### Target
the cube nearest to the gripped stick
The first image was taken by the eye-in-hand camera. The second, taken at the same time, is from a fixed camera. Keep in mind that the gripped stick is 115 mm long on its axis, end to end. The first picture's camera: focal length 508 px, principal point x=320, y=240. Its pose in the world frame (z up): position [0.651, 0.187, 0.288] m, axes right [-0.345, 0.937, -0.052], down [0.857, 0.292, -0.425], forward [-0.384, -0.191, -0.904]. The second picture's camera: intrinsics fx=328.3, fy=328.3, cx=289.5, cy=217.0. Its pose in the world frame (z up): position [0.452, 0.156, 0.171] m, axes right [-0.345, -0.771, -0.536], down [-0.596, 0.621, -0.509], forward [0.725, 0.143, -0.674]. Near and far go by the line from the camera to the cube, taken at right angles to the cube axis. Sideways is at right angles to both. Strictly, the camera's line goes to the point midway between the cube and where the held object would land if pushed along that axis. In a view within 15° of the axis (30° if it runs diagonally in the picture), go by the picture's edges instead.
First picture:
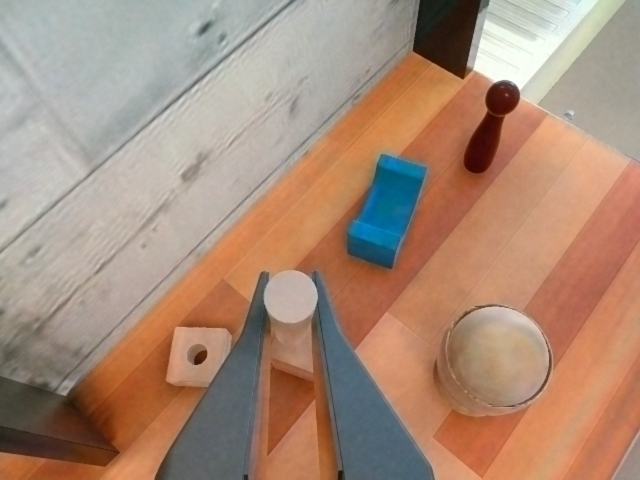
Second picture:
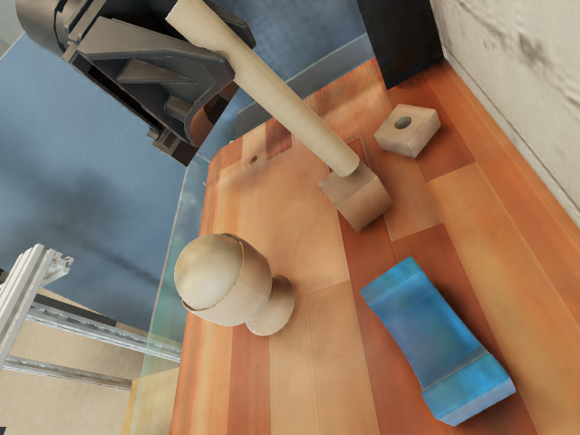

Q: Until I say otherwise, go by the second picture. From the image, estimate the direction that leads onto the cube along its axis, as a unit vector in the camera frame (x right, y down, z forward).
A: [0.54, 0.51, 0.67]

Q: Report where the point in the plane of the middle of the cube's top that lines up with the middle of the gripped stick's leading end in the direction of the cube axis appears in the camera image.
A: x=354, y=173

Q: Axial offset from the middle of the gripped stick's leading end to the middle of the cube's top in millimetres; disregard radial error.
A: 8 mm

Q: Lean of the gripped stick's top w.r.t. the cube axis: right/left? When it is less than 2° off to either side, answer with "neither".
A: Left

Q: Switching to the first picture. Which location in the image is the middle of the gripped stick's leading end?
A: x=291, y=331

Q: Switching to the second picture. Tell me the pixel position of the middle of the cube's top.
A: x=345, y=179

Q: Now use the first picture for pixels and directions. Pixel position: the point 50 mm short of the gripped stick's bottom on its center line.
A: x=289, y=318

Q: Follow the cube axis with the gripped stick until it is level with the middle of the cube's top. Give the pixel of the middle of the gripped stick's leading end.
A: x=292, y=335

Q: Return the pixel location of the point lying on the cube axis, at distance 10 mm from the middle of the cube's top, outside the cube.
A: x=301, y=334

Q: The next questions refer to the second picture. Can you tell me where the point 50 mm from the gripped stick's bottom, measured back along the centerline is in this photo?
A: x=290, y=109

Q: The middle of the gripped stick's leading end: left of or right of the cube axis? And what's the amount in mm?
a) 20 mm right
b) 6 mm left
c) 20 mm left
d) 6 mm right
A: d

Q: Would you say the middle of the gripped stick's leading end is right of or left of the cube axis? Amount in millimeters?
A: Right, 6 mm

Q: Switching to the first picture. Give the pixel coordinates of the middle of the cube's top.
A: x=303, y=339

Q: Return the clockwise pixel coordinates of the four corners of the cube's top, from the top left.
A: x=286, y=305, x=339, y=323, x=320, y=376, x=266, y=356

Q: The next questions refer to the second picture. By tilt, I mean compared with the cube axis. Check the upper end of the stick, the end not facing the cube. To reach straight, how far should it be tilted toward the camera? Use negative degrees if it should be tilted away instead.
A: 6°

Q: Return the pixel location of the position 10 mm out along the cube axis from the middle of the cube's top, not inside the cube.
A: x=338, y=169

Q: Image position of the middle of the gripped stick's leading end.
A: x=348, y=165
